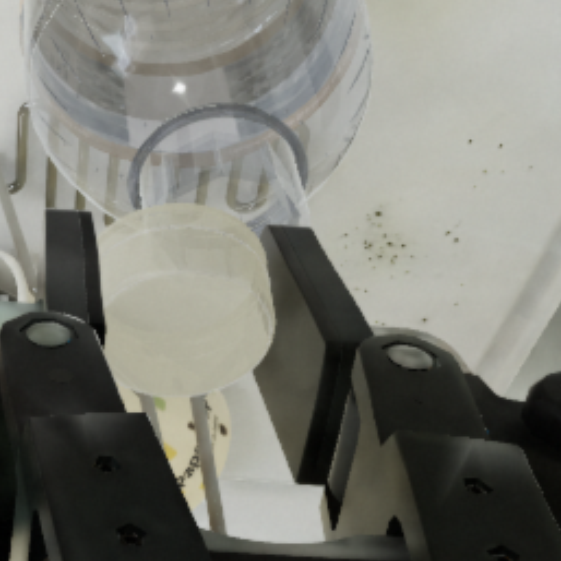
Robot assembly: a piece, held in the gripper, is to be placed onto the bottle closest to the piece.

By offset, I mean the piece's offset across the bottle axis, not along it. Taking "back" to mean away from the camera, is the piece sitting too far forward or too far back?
too far back
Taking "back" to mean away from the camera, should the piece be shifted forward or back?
forward
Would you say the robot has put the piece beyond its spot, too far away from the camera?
Yes
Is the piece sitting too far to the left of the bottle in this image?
Yes
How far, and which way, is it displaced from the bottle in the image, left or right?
9 mm left
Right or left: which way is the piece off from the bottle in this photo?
It's off to the left.
